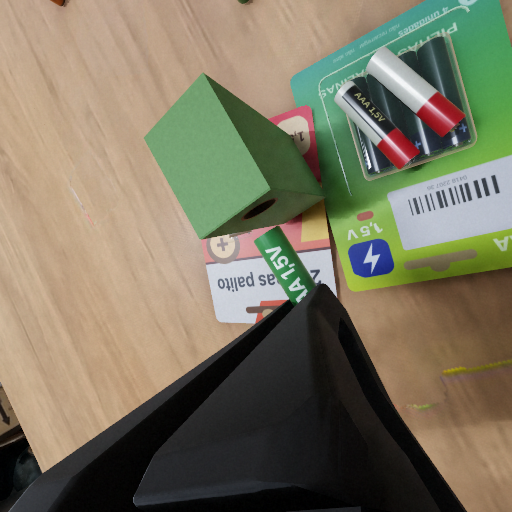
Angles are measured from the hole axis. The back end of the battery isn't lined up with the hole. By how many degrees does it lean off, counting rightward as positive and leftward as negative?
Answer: +2°

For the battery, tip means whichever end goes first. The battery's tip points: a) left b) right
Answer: a

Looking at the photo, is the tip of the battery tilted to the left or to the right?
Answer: To the left.

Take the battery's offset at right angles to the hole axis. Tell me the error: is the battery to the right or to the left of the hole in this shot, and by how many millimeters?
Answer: To the left, 2.1 millimeters

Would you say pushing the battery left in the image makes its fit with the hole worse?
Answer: Yes

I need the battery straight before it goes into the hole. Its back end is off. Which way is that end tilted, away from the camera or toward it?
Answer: Away from the camera.

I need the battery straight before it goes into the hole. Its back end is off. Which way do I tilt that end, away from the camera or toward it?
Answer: Toward the camera.
